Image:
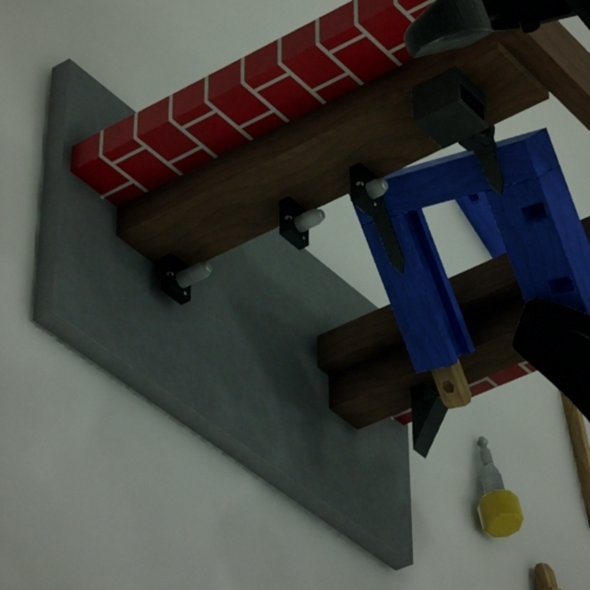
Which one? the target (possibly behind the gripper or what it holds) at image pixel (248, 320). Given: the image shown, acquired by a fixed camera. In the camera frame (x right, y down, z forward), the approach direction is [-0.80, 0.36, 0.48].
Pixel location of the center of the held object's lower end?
[392, 275]
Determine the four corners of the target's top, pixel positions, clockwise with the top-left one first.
[69, 56], [405, 328], [414, 565], [50, 311]
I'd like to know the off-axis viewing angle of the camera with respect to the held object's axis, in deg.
53 deg
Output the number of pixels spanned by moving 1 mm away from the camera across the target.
1.3
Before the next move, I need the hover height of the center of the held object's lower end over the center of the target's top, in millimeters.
59.1 mm
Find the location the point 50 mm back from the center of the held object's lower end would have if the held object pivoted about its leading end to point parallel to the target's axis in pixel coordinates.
[504, 225]
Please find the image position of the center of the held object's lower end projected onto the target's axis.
[373, 264]
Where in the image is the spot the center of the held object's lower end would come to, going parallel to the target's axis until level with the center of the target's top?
[268, 331]
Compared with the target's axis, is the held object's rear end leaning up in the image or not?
no
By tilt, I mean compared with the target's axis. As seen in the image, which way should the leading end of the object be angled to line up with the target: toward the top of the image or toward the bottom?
bottom
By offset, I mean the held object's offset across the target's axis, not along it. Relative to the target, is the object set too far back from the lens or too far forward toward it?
Too far back from the lens, 11.0 mm.
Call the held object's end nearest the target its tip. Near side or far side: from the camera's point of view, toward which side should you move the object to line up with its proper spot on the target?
Near side
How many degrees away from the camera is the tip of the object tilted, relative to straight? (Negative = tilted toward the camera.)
11°
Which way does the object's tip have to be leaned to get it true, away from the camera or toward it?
Toward
